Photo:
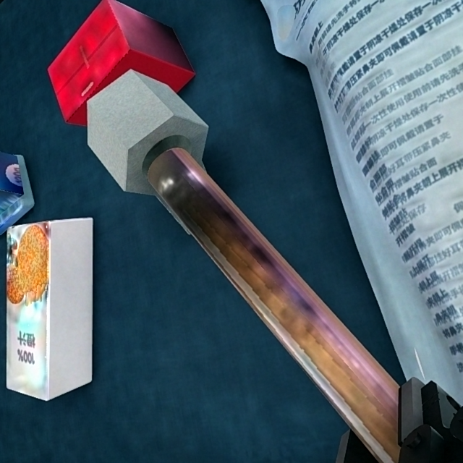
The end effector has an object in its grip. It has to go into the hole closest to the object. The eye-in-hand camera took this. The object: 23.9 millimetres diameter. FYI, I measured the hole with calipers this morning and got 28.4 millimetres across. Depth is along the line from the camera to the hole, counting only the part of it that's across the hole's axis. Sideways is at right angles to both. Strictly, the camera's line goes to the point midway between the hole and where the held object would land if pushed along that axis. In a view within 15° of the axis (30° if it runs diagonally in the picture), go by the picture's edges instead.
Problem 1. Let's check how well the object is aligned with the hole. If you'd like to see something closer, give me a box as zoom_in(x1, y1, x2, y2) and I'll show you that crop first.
zoom_in(80, 80, 300, 300)
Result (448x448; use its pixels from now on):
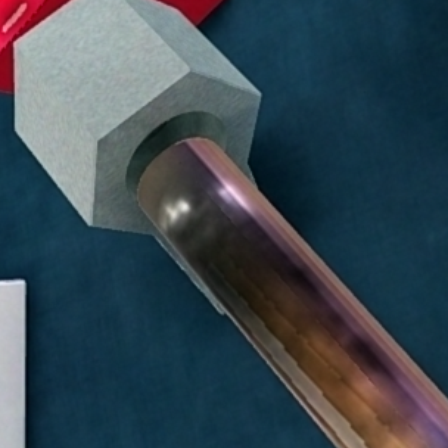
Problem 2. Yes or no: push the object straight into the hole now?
No. Tilt the object's tail end 3° toward the camera, pivoting on its leading end. Shift the object 2.3 mm right and 1.8 mm toward the camera. Then slide it straight in.
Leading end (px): [176, 173]
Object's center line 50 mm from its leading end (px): [300, 317]
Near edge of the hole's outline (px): [151, 130]
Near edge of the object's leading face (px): [157, 151]
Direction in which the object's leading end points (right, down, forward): [-0.60, -0.69, 0.40]
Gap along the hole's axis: 1.5 mm
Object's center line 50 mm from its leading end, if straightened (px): [298, 313]
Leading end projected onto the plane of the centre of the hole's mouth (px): [173, 170]
